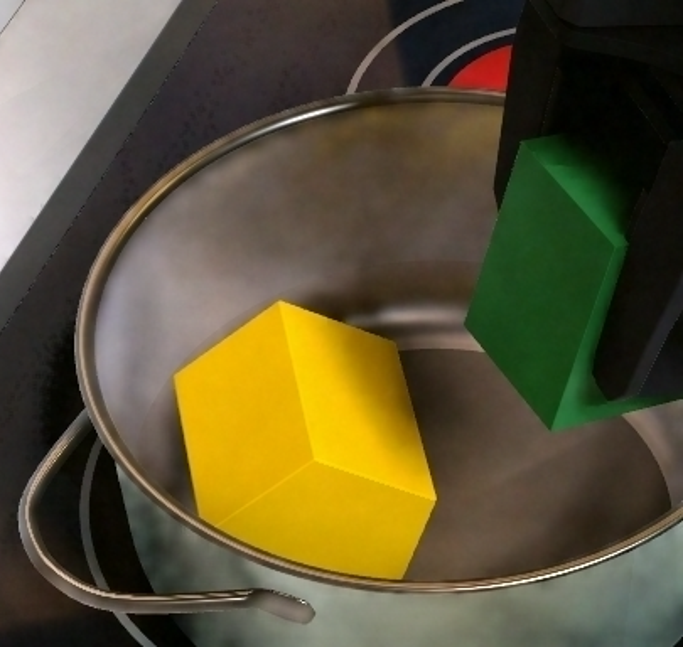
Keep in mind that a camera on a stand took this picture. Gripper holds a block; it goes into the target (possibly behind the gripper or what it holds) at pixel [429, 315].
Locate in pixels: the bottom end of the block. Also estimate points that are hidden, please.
(602,355)
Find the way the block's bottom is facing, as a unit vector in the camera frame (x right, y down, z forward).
[-0.19, 0.75, 0.63]
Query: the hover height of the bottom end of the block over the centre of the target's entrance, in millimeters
11.7 mm
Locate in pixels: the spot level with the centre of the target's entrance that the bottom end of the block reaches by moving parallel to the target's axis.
(600,405)
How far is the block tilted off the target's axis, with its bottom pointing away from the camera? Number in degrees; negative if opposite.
-6
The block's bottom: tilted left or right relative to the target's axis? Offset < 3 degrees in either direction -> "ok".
Left
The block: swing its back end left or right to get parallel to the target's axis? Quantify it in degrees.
Left, 14 degrees
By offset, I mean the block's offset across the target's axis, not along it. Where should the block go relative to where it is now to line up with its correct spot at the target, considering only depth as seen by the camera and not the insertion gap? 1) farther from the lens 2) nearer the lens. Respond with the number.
1
